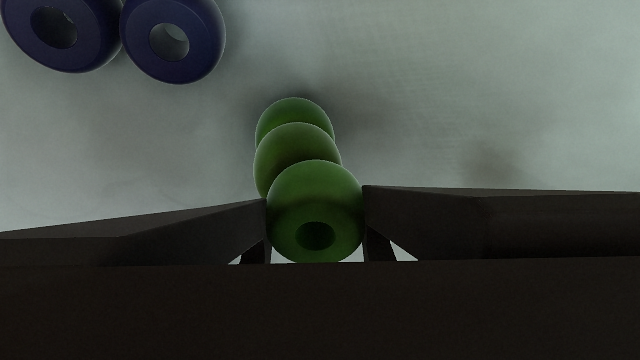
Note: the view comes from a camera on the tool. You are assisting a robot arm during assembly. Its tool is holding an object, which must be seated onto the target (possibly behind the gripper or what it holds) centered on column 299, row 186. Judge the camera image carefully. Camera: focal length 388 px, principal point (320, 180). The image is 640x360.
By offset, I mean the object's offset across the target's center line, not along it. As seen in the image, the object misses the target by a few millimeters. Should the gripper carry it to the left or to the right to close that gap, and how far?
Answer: To the left, 4.7 mm
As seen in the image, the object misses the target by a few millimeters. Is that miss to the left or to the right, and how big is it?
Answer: To the right, 4.7 mm
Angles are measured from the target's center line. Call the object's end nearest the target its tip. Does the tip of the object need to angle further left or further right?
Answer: Further left
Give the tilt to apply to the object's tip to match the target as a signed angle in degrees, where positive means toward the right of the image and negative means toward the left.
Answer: -6°
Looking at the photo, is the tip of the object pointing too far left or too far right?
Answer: It's pointing too far right.
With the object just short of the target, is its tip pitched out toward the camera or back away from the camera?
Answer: Back away from the camera
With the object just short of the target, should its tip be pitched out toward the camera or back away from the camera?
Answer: Out toward the camera
